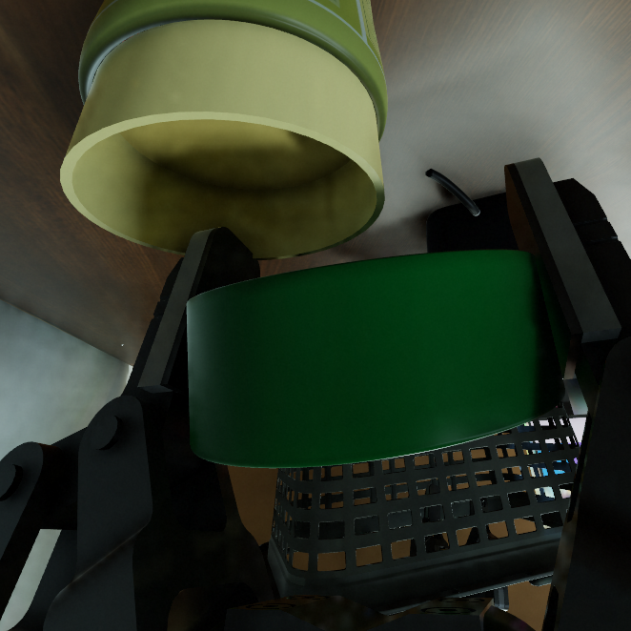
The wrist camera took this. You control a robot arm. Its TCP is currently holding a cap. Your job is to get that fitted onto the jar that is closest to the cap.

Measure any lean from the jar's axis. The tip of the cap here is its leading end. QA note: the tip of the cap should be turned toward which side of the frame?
Right

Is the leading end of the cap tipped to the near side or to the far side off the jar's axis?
Near side

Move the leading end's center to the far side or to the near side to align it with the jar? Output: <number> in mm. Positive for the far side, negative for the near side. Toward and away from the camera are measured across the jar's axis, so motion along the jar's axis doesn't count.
-5

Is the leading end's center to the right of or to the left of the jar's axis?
Right

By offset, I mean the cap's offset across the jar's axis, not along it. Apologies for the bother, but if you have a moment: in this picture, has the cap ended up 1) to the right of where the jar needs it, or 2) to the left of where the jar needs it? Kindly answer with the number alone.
1

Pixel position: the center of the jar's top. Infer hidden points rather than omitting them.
[238, 209]

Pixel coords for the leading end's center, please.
[363, 285]

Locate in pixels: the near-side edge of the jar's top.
[209, 110]

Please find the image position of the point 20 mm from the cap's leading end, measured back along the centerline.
[377, 390]

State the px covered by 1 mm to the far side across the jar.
2.3

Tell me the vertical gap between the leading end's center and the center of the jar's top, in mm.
15 mm

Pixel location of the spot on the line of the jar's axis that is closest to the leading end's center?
[231, 282]

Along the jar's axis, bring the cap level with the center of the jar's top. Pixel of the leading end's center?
[358, 219]

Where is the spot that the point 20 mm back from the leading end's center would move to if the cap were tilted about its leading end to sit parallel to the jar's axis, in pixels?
[371, 391]
